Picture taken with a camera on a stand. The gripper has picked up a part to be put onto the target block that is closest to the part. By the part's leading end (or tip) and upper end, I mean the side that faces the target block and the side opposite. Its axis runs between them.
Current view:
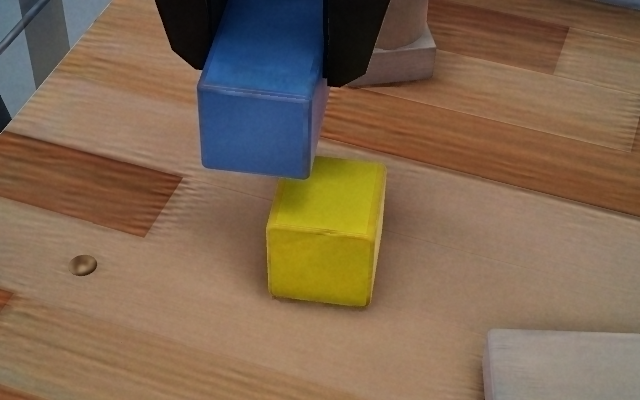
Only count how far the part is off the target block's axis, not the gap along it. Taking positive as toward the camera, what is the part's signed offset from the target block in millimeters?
-23.4 mm

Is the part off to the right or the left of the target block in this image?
The left
